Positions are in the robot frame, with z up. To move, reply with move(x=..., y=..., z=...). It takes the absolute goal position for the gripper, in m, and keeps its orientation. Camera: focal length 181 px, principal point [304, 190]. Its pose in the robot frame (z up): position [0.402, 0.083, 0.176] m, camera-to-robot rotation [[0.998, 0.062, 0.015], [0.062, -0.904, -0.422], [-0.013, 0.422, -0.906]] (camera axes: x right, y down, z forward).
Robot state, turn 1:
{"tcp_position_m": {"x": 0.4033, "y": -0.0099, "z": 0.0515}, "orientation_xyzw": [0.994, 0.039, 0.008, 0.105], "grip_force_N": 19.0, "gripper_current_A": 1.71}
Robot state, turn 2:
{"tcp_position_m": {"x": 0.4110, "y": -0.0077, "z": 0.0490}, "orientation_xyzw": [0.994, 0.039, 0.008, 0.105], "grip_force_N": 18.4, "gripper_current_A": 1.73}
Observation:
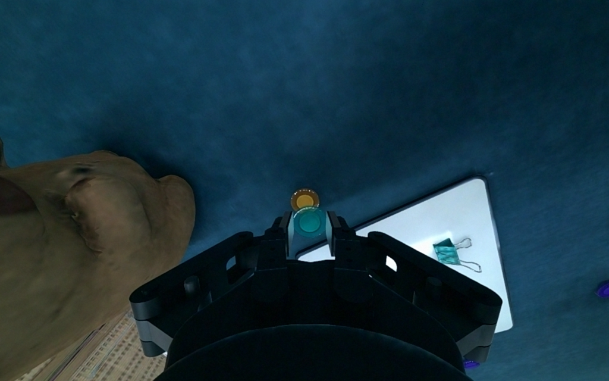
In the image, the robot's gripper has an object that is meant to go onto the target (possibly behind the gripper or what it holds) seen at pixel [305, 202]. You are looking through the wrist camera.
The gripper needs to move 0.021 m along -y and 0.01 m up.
move(x=0.4110, y=-0.0287, z=0.0590)

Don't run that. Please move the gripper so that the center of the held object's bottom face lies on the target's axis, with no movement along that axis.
move(x=0.4065, y=-0.0082, z=0.0490)

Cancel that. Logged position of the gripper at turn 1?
{"x": 0.4033, "y": -0.0099, "z": 0.0515}

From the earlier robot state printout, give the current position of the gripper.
{"x": 0.4110, "y": -0.0077, "z": 0.0490}
